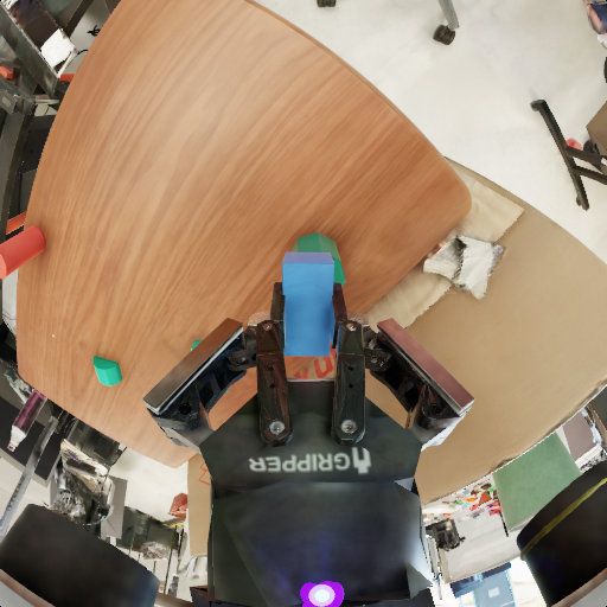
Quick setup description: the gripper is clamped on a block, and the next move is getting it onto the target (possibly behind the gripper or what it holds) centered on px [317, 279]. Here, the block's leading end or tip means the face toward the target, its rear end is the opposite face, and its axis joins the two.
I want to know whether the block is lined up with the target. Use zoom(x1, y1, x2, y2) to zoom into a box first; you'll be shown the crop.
zoom(240, 220, 400, 380)
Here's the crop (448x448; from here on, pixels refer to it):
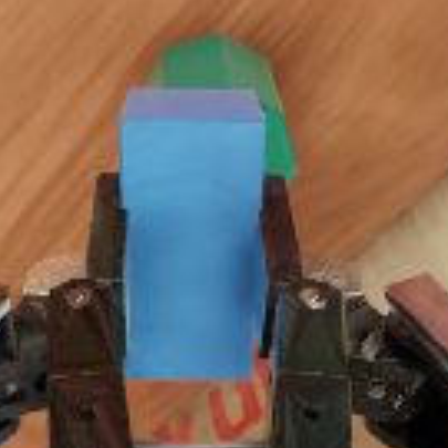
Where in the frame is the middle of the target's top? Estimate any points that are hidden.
[217, 163]
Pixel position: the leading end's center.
[188, 209]
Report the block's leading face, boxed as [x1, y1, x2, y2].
[127, 86, 254, 320]
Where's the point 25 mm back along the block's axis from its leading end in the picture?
[190, 250]
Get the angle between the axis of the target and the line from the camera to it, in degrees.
27.6°
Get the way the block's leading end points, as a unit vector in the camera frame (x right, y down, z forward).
[-0.01, -0.37, 0.93]
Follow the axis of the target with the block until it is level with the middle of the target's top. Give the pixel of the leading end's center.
[188, 196]
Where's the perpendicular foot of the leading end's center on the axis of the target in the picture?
[218, 176]
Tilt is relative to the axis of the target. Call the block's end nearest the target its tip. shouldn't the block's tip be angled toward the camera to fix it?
yes
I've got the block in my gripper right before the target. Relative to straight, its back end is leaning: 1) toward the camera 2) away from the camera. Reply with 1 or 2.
1
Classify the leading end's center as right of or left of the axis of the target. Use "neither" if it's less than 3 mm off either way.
left
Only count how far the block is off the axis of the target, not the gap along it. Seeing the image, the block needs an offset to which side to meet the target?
The right
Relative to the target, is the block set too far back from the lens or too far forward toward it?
Too far back from the lens, 8.4 mm.
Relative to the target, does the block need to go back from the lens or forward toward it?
Forward toward the lens, 8.4 mm.
